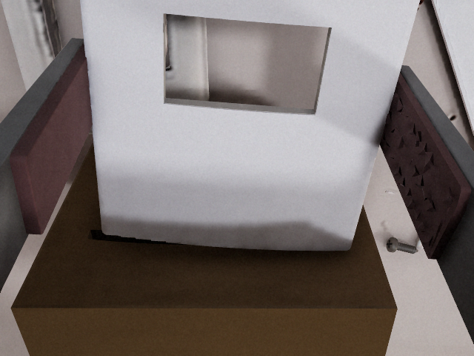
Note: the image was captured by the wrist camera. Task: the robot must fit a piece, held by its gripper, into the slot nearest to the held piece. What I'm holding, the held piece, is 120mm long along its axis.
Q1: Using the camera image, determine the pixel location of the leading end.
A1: (227, 242)

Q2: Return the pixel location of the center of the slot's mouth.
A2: (207, 237)

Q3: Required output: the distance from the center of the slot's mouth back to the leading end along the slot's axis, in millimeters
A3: 3.6

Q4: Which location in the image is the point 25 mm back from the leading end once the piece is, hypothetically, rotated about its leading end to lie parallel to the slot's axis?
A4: (225, 178)

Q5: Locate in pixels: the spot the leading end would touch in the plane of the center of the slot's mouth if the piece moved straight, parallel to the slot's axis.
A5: (227, 250)

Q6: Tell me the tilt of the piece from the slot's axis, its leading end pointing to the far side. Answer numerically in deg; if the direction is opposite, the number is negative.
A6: -0.2

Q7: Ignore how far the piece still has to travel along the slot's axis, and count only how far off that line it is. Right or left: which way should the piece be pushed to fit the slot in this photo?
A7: It should be pushed to the left.

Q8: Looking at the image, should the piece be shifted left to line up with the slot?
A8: Yes

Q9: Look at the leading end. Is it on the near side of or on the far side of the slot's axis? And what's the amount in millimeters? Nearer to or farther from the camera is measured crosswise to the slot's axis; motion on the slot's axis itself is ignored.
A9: 7.0 mm to the near side

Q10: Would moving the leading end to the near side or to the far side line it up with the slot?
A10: Far side

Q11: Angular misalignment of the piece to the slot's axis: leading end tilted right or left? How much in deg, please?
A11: 5.1 deg left

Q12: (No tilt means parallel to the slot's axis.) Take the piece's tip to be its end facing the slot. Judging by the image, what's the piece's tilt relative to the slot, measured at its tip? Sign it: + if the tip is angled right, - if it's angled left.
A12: -5.1°

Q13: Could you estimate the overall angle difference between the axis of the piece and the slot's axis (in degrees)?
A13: 5.1
